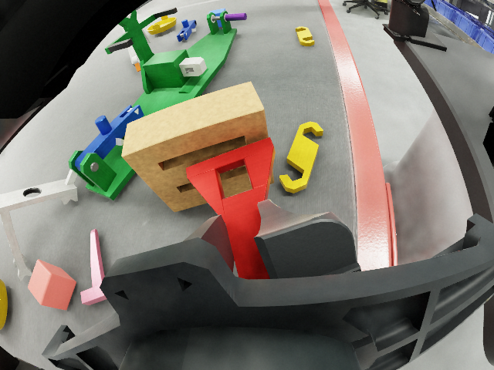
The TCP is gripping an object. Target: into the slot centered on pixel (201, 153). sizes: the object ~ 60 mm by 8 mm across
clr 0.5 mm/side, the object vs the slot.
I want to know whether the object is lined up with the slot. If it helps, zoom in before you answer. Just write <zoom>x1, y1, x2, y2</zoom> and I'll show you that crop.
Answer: <zoom>140, 120, 350, 330</zoom>
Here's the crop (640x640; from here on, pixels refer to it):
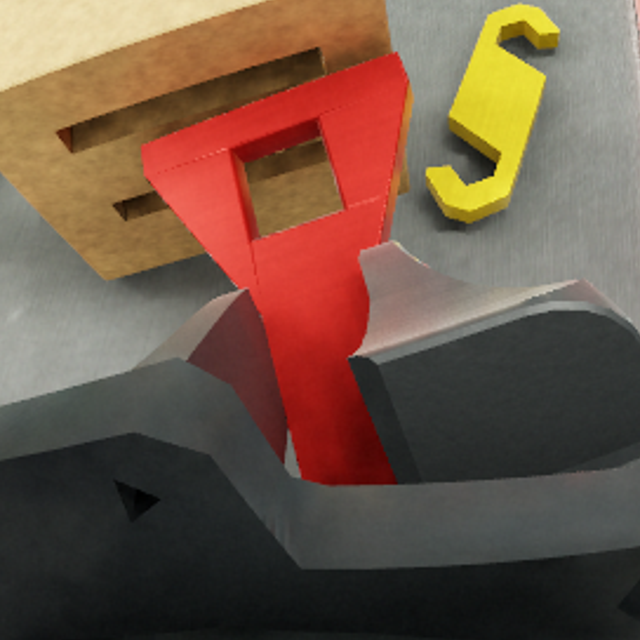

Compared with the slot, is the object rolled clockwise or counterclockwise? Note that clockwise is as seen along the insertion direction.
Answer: counterclockwise

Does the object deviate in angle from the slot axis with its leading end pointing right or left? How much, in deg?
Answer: left, 1°

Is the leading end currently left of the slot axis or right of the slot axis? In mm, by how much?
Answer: right, 17.1 mm

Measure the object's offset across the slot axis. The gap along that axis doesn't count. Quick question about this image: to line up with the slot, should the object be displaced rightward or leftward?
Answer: It should be displaced leftward.

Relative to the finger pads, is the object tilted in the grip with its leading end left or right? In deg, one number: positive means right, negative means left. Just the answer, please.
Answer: 0

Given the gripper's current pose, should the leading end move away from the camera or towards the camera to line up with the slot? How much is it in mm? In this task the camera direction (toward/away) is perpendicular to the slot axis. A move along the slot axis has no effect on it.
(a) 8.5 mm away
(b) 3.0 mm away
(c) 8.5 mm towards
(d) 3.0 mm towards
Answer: d

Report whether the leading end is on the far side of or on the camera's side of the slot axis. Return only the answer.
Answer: far side

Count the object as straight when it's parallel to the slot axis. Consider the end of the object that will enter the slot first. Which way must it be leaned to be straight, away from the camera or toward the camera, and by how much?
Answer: Away from the camera, 7°

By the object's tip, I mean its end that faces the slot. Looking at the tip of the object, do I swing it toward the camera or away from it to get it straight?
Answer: Away
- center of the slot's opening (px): (188, 101)
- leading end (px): (269, 106)
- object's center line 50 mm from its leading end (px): (326, 322)
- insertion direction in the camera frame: [-0.23, -0.81, 0.54]
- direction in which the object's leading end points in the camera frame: [-0.25, -0.86, 0.44]
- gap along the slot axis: 3.4 mm
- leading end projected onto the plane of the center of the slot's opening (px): (267, 95)
